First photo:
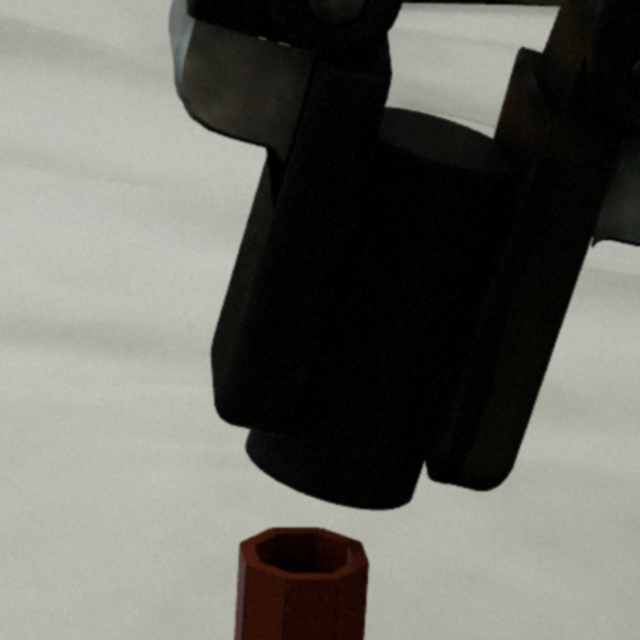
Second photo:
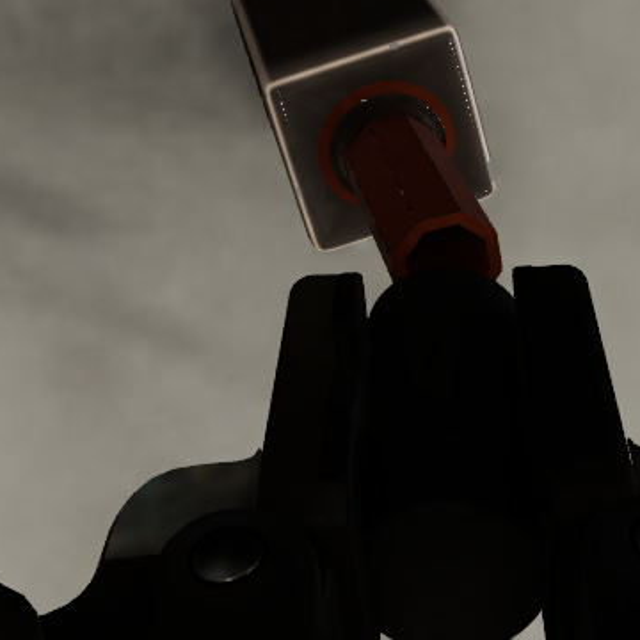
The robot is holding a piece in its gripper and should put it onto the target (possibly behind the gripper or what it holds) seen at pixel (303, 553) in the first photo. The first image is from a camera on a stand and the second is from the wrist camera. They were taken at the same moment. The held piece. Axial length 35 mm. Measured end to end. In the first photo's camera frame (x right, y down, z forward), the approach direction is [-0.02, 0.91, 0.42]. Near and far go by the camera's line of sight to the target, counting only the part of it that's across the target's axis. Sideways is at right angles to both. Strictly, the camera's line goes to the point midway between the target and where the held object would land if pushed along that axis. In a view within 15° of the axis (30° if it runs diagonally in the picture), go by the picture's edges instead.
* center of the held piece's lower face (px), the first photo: (327, 472)
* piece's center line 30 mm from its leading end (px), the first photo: (422, 186)
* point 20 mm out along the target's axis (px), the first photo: (315, 361)
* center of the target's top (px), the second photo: (448, 264)
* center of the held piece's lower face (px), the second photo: (446, 333)
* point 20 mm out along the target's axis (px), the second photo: (499, 363)
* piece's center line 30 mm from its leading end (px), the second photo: (448, 539)
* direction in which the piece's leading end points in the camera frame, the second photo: [0.05, -0.41, 0.91]
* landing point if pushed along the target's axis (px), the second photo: (431, 302)
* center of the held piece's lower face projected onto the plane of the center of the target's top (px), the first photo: (323, 535)
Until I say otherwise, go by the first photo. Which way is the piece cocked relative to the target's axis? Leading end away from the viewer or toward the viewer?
toward
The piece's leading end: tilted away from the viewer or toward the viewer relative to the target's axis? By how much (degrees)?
toward, 3.8°
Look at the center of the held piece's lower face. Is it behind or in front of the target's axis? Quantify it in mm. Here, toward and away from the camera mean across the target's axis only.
behind, 4 mm
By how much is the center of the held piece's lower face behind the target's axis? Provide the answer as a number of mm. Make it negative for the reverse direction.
4
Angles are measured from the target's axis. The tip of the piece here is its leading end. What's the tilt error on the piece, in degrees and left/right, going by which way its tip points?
13.8° left
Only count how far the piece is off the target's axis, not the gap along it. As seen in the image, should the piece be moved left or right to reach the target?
Left
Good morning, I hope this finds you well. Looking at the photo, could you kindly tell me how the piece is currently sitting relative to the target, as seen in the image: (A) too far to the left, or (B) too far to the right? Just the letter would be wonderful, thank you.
B
